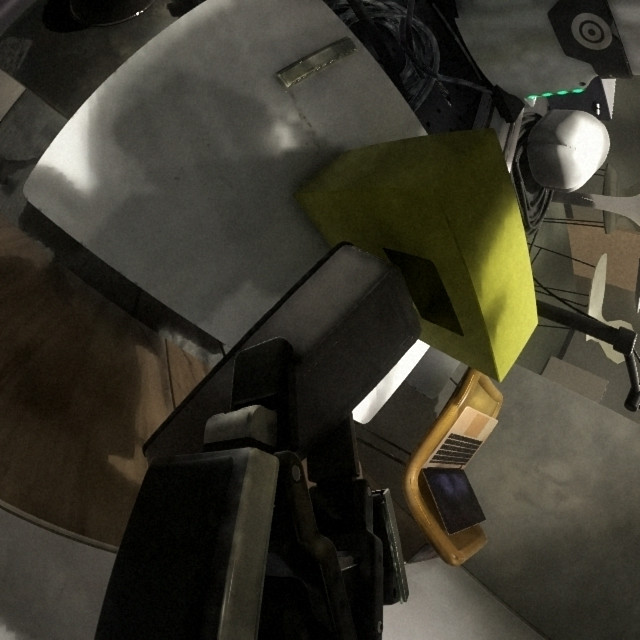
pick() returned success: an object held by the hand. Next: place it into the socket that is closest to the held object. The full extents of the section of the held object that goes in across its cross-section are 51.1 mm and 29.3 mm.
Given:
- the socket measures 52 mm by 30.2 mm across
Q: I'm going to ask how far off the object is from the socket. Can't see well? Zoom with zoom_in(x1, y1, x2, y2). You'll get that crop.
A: zoom_in(210, 120, 490, 400)
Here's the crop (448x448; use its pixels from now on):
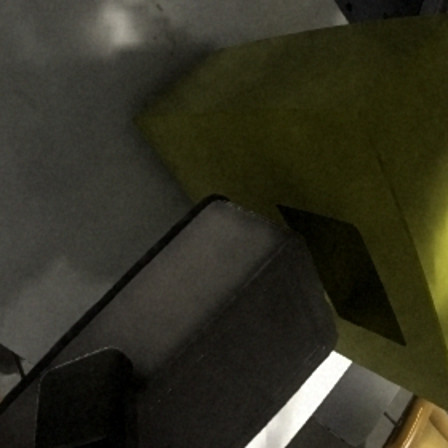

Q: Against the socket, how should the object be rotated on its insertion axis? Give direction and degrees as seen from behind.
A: Anticlockwise 12°

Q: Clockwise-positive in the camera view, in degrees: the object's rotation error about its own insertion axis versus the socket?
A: 12°

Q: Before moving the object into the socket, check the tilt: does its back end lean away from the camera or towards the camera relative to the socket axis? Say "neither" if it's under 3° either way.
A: neither

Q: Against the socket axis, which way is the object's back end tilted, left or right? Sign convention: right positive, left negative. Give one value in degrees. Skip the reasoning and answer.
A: -1

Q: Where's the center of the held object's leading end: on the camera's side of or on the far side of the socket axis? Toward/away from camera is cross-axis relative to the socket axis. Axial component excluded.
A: camera's side

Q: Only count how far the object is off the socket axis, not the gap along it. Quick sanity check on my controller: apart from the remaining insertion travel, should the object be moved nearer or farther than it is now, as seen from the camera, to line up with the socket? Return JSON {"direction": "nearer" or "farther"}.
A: {"direction": "farther"}
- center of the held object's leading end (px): (287, 264)
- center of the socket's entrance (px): (346, 278)
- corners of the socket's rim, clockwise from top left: (274, 203), (354, 221), (408, 348), (339, 317)
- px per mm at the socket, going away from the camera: 1.4
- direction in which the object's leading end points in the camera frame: [0.69, -0.71, 0.11]

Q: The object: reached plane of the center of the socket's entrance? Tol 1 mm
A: no
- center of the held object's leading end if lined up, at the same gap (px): (320, 309)
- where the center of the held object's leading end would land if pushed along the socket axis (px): (315, 233)
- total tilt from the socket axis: 1°
